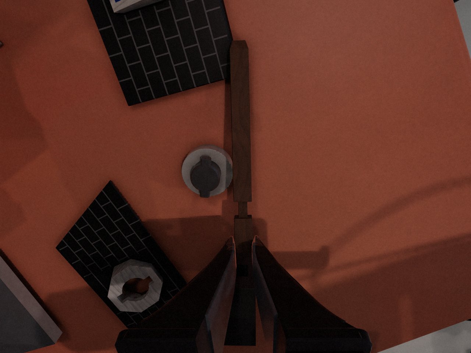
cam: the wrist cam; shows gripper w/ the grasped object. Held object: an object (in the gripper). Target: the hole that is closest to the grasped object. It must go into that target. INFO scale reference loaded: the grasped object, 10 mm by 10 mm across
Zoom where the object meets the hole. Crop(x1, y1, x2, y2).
crop(140, 140, 320, 320)
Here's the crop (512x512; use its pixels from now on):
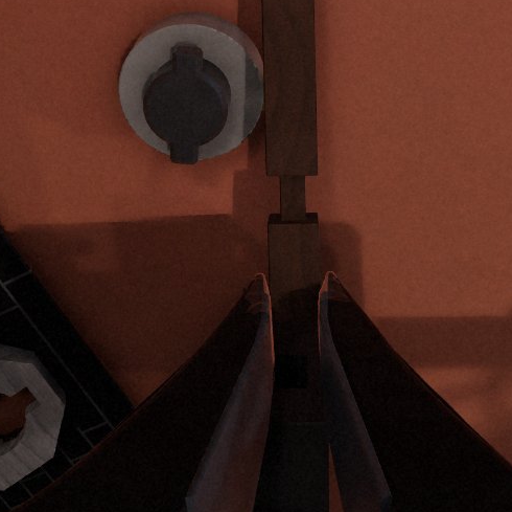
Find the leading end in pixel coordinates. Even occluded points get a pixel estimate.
(295, 314)
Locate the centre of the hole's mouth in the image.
(282, 371)
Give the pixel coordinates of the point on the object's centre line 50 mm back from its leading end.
(289, 64)
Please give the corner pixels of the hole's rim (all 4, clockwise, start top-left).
(259, 355), (307, 355), (307, 388), (256, 388)
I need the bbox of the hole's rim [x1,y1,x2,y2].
[256, 355, 307, 388]
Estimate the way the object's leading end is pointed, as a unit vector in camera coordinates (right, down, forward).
[0.03, 1.00, 0.07]
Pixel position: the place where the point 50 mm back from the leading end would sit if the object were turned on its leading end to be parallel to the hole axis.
(290, 80)
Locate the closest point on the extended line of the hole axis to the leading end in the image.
(280, 288)
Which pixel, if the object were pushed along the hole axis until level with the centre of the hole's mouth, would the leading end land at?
(297, 400)
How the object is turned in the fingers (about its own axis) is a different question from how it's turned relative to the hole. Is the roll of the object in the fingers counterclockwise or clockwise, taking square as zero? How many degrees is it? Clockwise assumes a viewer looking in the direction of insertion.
Counterclockwise, 1 degree
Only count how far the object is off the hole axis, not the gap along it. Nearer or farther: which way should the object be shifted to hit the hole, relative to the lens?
Farther
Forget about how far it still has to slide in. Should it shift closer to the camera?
No
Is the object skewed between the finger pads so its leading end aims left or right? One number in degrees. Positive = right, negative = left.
0
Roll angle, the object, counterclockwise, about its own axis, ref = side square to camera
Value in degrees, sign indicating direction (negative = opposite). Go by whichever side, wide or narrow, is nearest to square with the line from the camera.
-1
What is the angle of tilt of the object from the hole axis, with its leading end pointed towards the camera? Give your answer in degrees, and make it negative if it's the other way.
18
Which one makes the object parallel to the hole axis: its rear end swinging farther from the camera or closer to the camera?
Closer
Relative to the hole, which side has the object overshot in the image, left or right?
Right
